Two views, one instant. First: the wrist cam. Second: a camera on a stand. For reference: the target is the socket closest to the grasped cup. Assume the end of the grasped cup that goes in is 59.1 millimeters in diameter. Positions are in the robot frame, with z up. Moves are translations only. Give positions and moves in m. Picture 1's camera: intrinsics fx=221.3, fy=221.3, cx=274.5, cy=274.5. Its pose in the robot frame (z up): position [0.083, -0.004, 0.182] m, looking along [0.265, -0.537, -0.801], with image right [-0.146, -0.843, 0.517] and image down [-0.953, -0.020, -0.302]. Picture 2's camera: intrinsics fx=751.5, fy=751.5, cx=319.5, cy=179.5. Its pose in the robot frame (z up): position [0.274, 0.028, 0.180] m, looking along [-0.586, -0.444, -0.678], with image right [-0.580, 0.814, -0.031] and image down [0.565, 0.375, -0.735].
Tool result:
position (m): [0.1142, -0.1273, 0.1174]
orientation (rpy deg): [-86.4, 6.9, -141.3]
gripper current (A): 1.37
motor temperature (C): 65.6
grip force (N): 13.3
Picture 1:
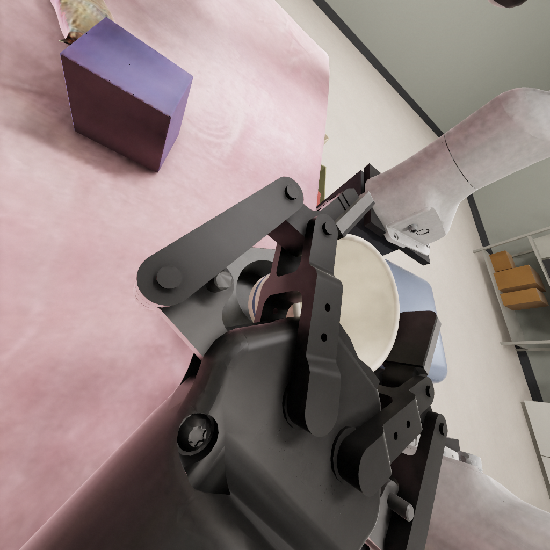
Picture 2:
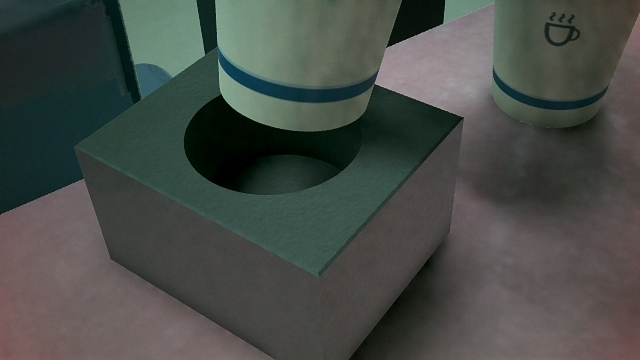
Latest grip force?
13.3 N
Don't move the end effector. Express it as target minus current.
[0.0000, 0.0000, 0.0000]
